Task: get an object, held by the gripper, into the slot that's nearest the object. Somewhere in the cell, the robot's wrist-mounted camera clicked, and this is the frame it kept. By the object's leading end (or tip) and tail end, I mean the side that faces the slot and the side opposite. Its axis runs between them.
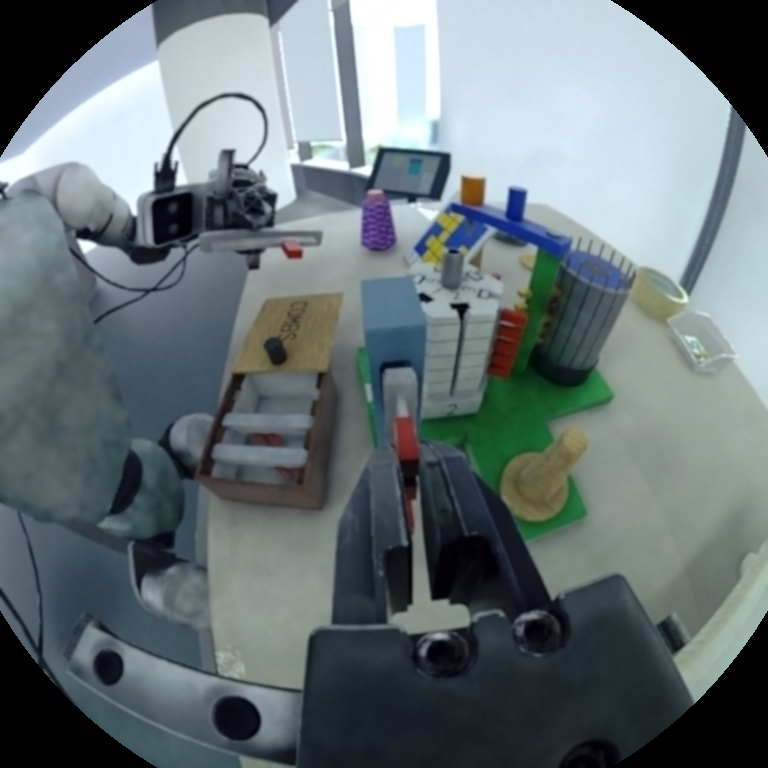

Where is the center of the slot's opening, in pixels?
(397, 422)

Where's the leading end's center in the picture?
(399, 444)

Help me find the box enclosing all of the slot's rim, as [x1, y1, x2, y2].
[378, 359, 412, 461]

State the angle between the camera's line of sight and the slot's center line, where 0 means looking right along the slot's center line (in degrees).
57

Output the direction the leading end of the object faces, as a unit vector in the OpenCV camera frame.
[-0.05, -0.58, 0.81]

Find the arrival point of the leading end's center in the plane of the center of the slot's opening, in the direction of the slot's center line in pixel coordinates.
(396, 420)

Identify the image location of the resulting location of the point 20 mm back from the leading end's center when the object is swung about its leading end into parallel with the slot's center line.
(405, 485)

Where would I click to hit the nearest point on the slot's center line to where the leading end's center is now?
(400, 445)

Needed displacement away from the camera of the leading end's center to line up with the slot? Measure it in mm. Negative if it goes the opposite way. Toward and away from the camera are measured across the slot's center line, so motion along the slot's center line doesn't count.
1.5

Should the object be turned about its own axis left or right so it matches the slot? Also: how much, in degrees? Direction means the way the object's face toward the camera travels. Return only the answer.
1° left

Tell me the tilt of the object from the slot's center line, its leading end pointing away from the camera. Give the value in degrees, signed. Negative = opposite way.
14

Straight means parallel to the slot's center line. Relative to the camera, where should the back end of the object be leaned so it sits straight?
Away from the camera

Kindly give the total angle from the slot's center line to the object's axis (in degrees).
14
